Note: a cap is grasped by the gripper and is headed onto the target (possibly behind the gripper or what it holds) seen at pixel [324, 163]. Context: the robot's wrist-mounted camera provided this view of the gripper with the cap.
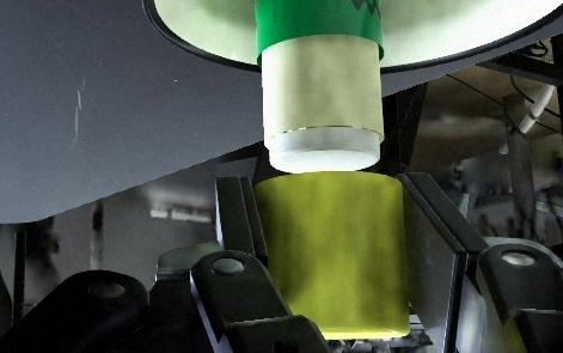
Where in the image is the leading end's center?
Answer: (325, 188)

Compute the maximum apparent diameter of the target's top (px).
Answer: 110

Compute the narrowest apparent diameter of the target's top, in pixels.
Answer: 26

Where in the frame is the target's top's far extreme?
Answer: (325, 175)

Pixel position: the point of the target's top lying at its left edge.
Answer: (269, 165)

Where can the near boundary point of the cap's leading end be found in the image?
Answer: (324, 170)

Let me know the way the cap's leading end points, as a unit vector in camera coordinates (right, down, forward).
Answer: [0.00, -0.97, 0.24]

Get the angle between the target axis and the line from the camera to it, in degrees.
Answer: 76

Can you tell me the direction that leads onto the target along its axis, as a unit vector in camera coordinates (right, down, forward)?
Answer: [0.00, -0.97, 0.23]

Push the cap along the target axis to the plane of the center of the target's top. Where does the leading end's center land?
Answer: (323, 143)

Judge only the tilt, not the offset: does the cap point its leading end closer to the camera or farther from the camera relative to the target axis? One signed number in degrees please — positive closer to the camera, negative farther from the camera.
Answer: -1

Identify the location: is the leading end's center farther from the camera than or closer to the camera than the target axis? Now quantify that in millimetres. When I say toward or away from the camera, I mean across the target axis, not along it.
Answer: 17 mm closer

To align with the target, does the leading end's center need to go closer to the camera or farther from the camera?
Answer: farther

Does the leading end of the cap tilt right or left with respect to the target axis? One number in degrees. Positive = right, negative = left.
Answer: 0

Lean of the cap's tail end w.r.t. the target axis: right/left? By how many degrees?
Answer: 0 degrees

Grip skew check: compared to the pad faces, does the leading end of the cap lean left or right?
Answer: right

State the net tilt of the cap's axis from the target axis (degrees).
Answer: 1
